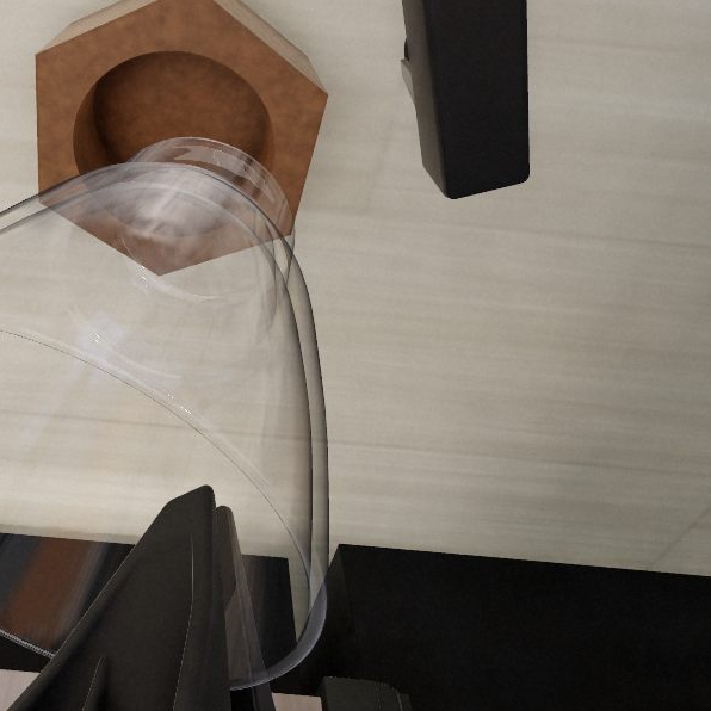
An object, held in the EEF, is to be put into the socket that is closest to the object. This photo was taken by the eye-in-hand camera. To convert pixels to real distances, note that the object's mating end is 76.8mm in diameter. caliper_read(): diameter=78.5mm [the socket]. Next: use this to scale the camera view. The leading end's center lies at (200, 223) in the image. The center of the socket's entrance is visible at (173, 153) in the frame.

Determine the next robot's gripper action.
Tilt the object's rear end 13° right, pivoting on its leading end. Shift the object 12.2 mm left and 4.8 mm towards the camera. Then push it straight in.

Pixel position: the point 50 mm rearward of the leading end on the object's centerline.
(147, 323)

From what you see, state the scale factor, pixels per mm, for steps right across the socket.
2.6

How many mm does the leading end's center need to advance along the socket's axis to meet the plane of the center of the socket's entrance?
41.4 mm

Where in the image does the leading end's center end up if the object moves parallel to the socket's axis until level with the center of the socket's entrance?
(203, 167)
